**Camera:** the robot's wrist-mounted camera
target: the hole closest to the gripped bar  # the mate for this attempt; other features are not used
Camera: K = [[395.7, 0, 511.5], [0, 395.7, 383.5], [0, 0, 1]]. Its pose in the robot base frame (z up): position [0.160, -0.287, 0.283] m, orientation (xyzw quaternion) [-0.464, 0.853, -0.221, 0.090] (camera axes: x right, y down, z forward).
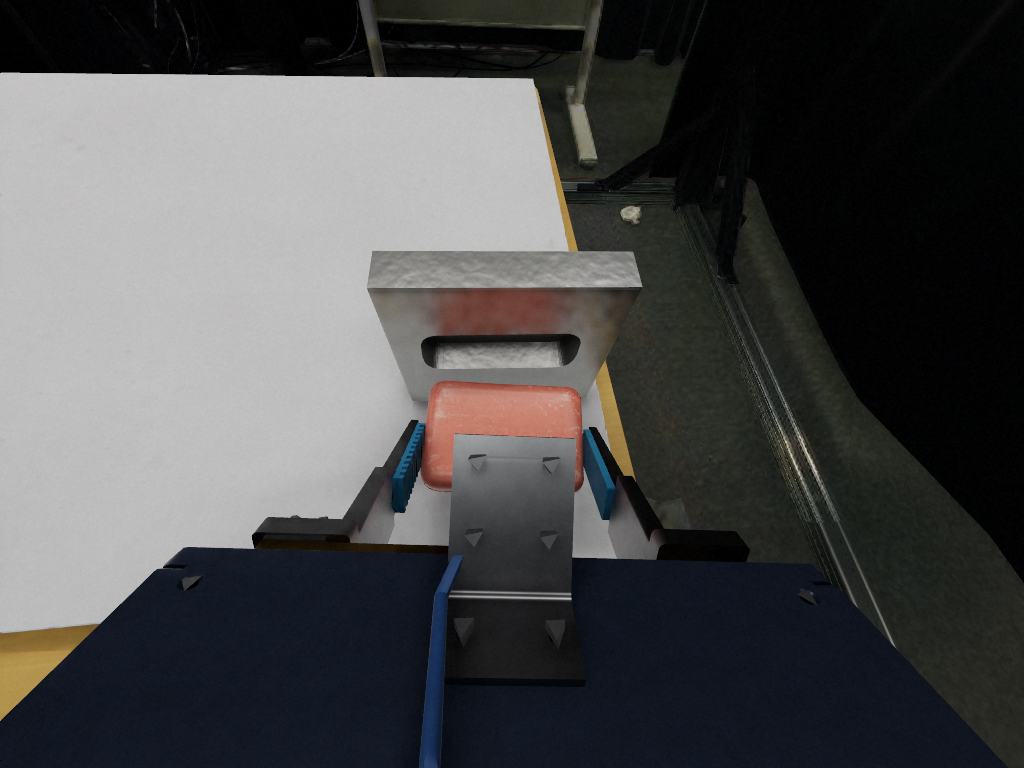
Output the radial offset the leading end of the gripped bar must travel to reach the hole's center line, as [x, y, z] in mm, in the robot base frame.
[1.1, 1.8, 12.2]

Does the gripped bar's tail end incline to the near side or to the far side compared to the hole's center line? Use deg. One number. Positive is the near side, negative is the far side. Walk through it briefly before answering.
If it were straight, the gripped bar would be seen about 63° from end-on
It's seen about 68° from end-on
Its tail end leans 68 - 63 = 5° to the far side, so its leading end points to the near side
=> -5

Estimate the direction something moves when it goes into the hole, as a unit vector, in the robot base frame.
[0.86, -0.51, 0.00]

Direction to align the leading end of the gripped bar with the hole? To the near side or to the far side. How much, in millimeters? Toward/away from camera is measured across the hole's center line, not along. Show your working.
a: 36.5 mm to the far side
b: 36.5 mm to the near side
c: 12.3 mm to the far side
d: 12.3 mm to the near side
Leading end at (505, 388), hole at (501, 352)
Gap along the axis ≈ 14.9 mm
Pushed straight in, it lands at (504, 364)
Its miss has a component of 11.8 px to the far side
Scale that way ≈ 0.96 px/mm
Offset = 11.8 / 0.96 = 12.3 mm
=> d

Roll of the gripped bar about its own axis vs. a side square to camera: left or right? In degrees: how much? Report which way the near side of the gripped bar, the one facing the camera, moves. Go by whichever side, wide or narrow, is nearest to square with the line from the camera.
right, 1 degree

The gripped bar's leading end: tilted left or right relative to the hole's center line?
right

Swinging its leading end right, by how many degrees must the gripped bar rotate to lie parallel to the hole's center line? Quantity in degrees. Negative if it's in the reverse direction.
-5
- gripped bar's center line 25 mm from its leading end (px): (503, 433)
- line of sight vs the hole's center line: 58 degrees
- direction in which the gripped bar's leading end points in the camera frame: [0.03, -0.92, 0.38]
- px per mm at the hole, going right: 1.9
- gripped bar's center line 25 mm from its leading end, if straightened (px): (507, 432)
